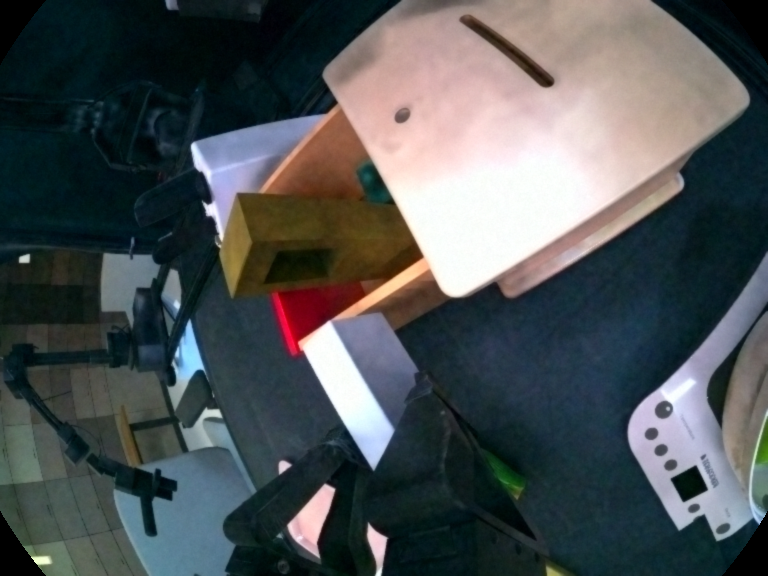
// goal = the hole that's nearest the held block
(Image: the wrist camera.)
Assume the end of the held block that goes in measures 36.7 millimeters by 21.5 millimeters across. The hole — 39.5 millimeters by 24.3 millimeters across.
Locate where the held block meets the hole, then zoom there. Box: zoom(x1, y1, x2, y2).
zoom(180, 200, 440, 460)
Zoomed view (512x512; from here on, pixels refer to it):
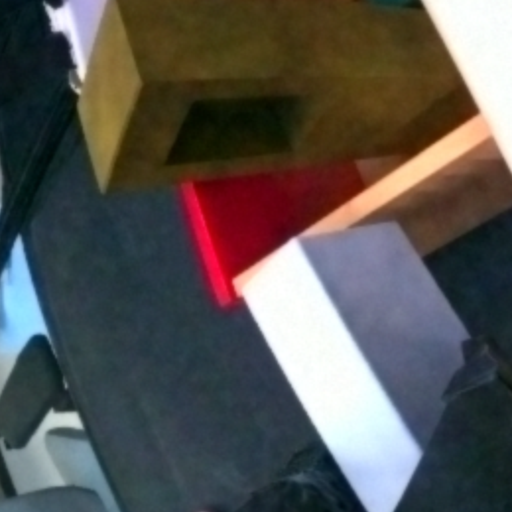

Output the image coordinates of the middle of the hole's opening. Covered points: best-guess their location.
(251, 129)

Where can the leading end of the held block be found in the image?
(321, 252)

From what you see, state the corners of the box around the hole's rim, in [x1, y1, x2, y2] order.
[162, 93, 338, 166]

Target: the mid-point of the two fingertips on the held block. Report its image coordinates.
(424, 384)

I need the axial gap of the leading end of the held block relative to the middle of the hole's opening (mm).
34.1

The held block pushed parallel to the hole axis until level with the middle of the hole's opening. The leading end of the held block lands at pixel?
(263, 133)

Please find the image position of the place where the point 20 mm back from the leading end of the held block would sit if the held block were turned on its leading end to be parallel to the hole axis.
(361, 331)

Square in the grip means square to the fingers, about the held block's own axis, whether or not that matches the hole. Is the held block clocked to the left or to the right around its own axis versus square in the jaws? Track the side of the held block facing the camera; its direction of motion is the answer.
Left

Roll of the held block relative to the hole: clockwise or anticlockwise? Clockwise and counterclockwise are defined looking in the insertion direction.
Clockwise

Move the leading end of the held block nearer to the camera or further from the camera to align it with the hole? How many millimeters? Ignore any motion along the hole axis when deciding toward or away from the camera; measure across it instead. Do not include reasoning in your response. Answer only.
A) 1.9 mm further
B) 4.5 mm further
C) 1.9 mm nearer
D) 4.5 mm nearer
D

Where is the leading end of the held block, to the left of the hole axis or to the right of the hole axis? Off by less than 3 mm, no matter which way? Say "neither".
neither

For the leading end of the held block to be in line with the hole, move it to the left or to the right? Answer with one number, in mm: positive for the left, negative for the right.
2.4
